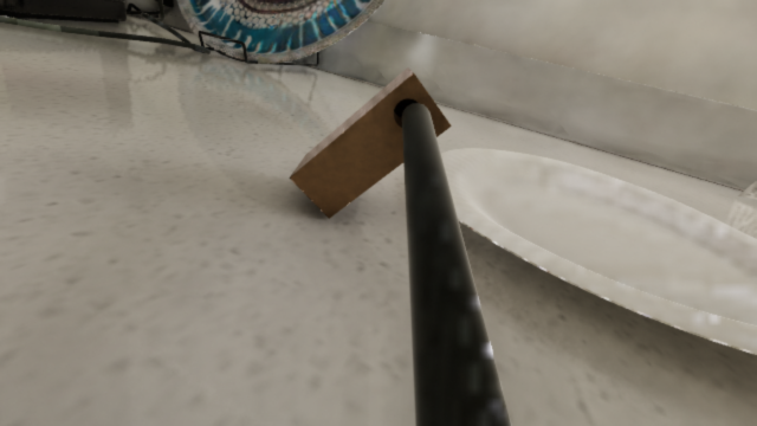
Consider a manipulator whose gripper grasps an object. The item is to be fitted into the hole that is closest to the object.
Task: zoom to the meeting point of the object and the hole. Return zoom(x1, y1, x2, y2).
zoom(350, 70, 470, 190)
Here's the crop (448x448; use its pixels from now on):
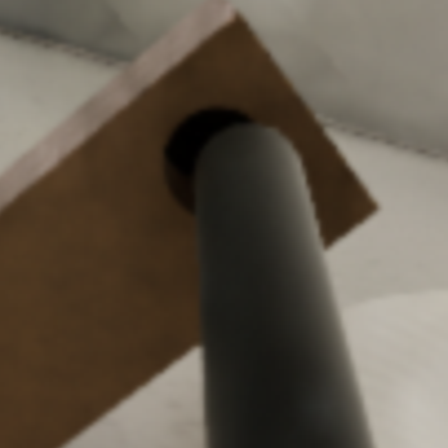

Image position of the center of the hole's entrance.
[218, 165]

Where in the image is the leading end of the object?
[247, 176]

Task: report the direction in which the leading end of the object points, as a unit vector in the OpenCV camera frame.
[0.05, -0.55, 0.83]

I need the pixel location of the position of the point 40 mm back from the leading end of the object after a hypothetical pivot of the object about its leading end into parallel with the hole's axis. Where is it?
[300, 294]

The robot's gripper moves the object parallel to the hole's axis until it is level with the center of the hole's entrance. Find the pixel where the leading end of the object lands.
[239, 158]

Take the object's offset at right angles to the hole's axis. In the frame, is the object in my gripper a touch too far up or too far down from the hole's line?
up

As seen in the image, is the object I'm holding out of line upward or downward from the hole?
upward

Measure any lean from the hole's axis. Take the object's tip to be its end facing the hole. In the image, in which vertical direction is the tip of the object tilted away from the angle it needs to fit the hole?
Up

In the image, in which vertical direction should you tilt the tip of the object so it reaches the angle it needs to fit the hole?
Down
